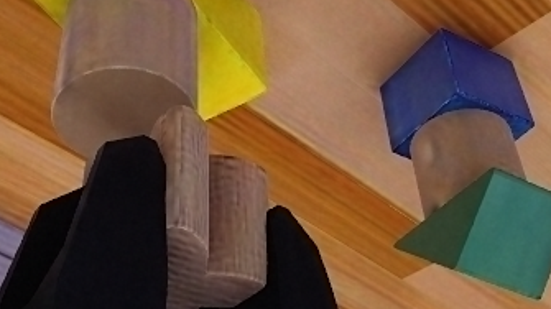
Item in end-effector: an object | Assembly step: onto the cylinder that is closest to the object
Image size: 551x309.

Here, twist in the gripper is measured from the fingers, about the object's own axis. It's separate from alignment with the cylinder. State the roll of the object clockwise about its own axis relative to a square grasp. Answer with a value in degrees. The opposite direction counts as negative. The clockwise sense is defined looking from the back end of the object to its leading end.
11

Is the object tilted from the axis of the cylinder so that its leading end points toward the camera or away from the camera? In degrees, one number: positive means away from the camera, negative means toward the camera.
-1

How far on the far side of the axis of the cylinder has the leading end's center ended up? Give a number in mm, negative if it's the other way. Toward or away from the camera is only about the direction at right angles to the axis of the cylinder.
-4.6

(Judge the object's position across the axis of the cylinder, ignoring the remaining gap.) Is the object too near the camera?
Yes

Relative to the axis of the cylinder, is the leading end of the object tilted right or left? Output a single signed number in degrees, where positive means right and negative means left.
1

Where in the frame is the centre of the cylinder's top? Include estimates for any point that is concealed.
[124, 120]

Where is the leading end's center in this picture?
[175, 169]

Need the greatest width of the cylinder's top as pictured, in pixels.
148 px

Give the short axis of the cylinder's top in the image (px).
100 px

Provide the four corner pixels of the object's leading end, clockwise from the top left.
[74, 165], [182, 100], [276, 174], [170, 228]

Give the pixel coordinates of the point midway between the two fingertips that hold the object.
[178, 211]

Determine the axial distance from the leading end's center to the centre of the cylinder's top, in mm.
15.7 mm

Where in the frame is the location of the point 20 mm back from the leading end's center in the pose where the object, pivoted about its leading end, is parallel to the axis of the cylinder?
[173, 263]
